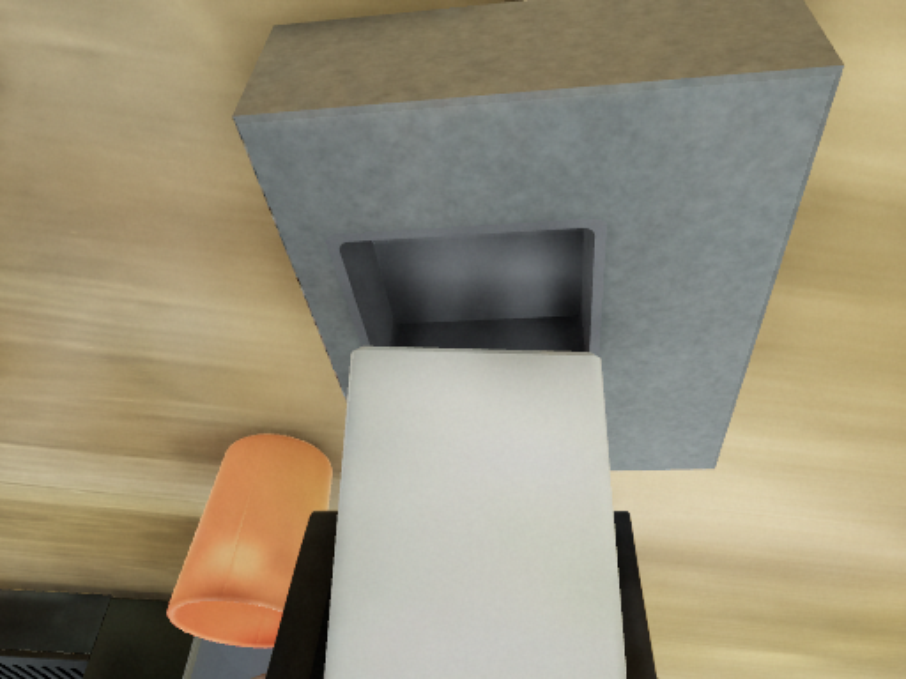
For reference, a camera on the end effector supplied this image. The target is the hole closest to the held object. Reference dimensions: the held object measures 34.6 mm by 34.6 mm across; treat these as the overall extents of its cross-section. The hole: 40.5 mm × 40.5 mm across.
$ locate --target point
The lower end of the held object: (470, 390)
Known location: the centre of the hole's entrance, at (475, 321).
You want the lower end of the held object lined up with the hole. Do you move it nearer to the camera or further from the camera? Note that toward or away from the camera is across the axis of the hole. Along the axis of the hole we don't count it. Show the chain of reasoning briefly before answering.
Leading end at (470, 390), hole at (475, 321)
Gap along the axis ≈ 16.8 mm
Pushed straight in, it lands at (473, 313)
Its miss has a component of 8.7 px nearer to the camera
Scale that way ≈ 3.82 px/mm
Offset = 8.7 / 3.82 = 2.3 mm
Answer: Further
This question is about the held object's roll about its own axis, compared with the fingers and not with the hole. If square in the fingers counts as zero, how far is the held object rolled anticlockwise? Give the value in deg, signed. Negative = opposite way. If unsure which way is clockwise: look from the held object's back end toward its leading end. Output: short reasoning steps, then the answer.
Across its leading end, its midline runs from (361, 387) to (578, 393)
Square in the fingers, that would run from (364, 393) to (580, 387)
So it's rolled about 8° clockwise
Answer: -8
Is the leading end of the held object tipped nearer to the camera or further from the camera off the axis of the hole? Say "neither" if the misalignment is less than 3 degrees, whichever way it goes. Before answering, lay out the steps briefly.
If it were straight, the held object would be seen about 54° from end-on
It's seen about 69° from end-on
Its back end leans 69 - 54 = 15° further from the camera, so its leading end points nearer to the camera
Answer: Nearer
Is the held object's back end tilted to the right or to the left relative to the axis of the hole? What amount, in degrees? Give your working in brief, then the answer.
Leading end at (470, 390)
30 mm back along its center line: (469, 589)
If it were straight, that would be at (463, 574)
The difference has a component of 6.8 px to the right
At about 7.33 px/mm, that's 6.8 / 7.33 = 0.9 mm
Its back end leans asin(0.9 / 30) = 2° that way, so its leading end points to the left
Answer: Right, 2 degrees
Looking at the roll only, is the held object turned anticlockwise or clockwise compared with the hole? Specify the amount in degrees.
Clockwise, 9 degrees
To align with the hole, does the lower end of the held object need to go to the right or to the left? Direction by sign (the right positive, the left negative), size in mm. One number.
0.4
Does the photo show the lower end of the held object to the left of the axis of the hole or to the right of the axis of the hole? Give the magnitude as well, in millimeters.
Left, 0.4 mm
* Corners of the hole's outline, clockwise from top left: (336, 242), (595, 227), (588, 386), (385, 393)
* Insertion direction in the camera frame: [0.05, -0.76, 0.65]
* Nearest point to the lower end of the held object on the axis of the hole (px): (472, 399)
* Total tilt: 16 degrees
